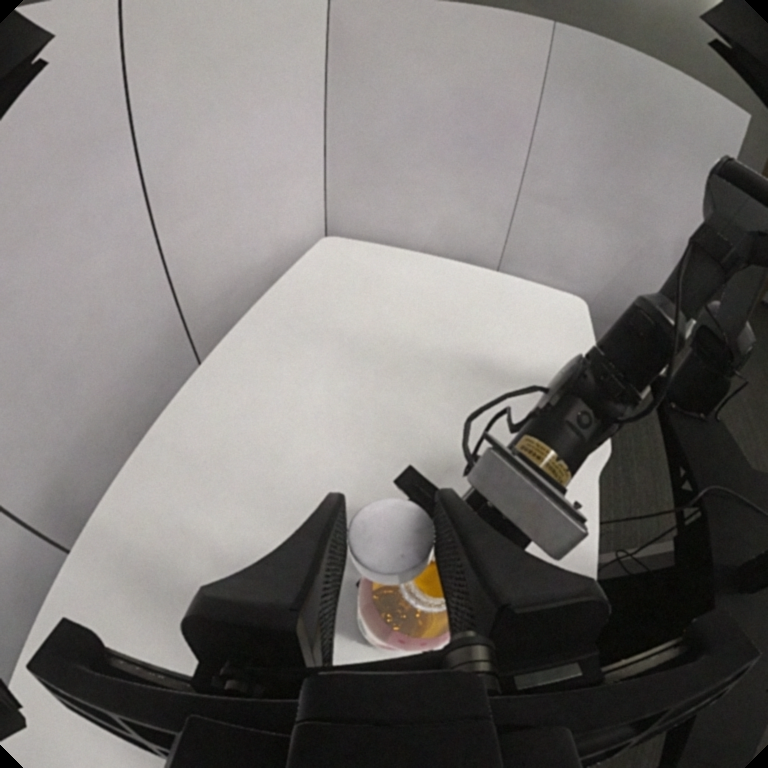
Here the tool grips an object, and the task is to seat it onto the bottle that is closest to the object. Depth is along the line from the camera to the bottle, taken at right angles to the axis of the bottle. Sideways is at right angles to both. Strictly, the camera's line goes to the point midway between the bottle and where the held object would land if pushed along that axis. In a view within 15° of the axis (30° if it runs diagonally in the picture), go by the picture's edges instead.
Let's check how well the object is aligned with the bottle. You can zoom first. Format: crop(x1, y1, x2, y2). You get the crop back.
crop(280, 420, 540, 680)
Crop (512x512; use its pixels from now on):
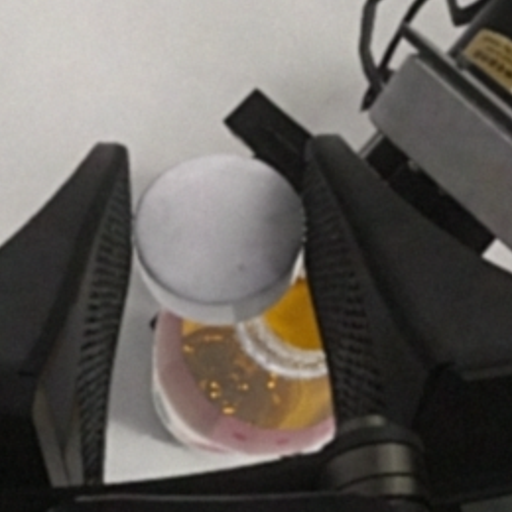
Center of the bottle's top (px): [314, 300]
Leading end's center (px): [219, 251]
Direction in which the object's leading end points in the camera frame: [0.04, 0.76, 0.65]
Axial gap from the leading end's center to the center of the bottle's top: 11 mm
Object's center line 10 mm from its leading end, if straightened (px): [224, 235]
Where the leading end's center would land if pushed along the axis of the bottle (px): [215, 266]

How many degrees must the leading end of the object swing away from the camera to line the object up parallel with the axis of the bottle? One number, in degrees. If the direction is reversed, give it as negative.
3

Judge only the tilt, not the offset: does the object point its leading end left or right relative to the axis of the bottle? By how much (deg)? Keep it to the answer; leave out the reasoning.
Right, 9 deg
